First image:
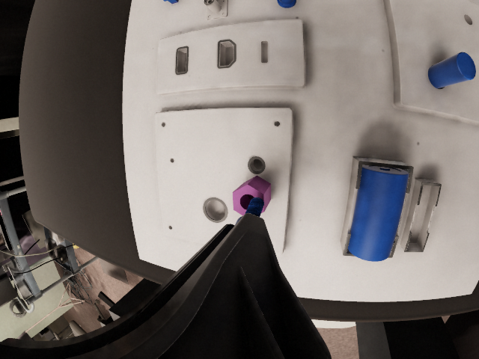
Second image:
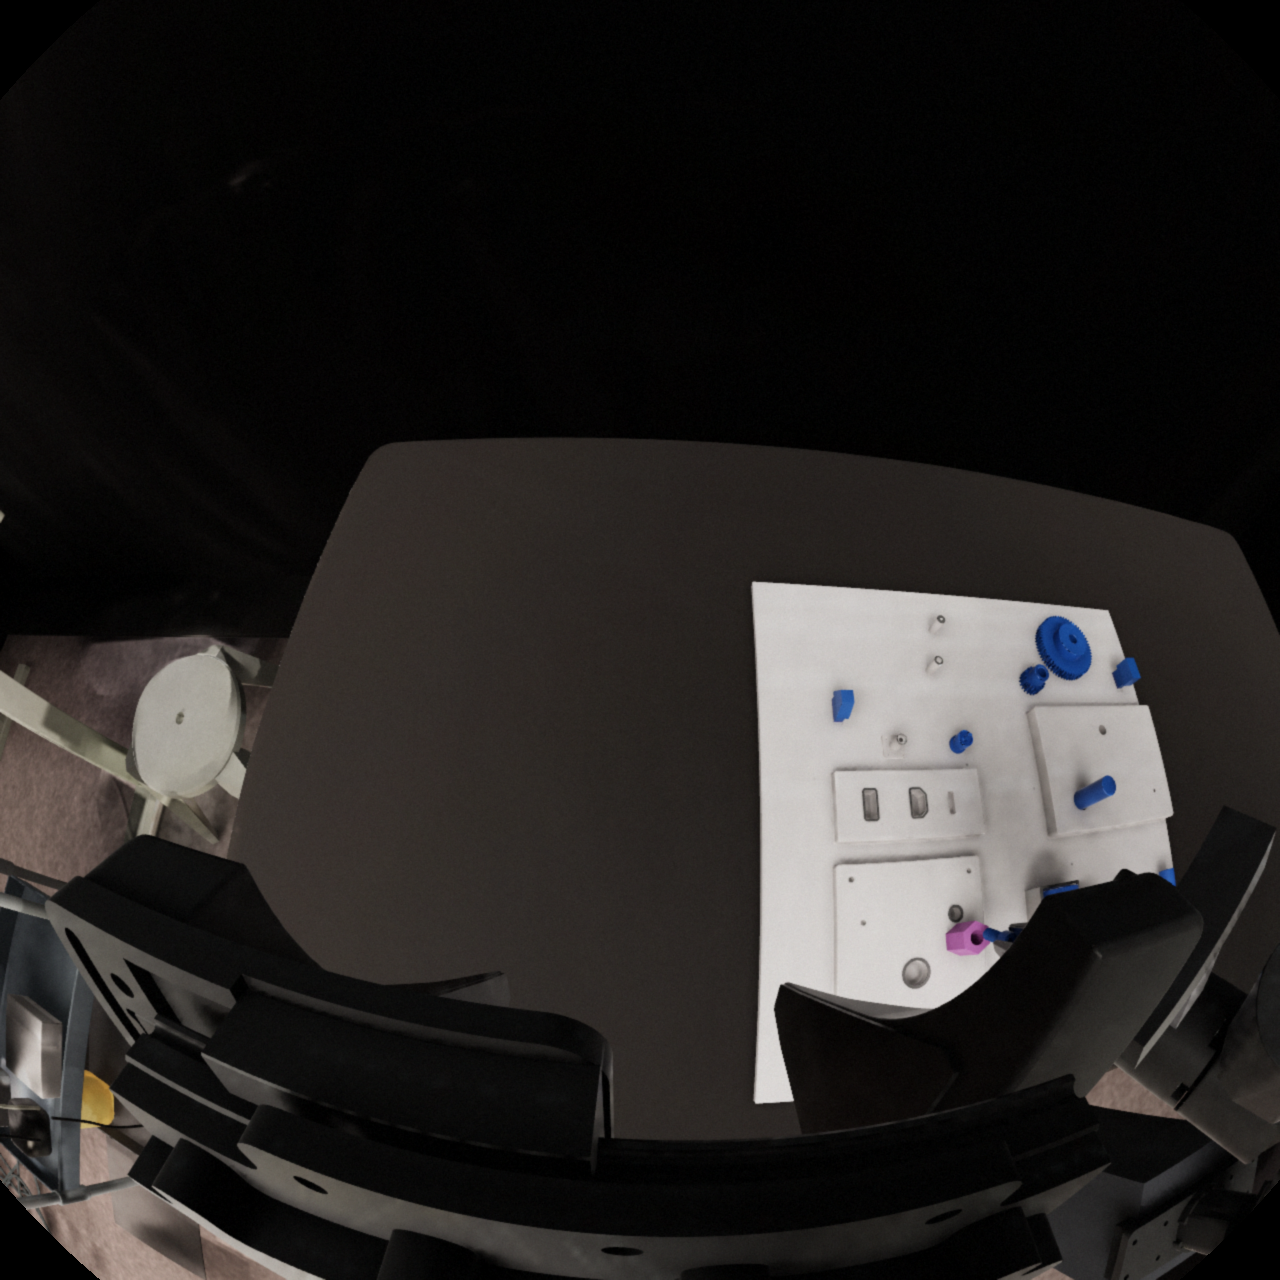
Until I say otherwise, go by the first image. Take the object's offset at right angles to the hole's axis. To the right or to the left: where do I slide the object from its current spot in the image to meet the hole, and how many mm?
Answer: To the left, 6.5 mm
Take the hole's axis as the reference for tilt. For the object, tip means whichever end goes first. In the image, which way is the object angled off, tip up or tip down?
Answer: Tip up
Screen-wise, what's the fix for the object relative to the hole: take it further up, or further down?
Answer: Take it further down on the screen.
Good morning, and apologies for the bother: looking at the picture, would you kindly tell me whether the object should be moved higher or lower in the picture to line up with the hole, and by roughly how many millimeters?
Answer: Lower, by 1.5 mm
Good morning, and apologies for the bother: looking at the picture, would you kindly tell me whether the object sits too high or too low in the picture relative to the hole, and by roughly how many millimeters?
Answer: Too high, by 1.5 mm
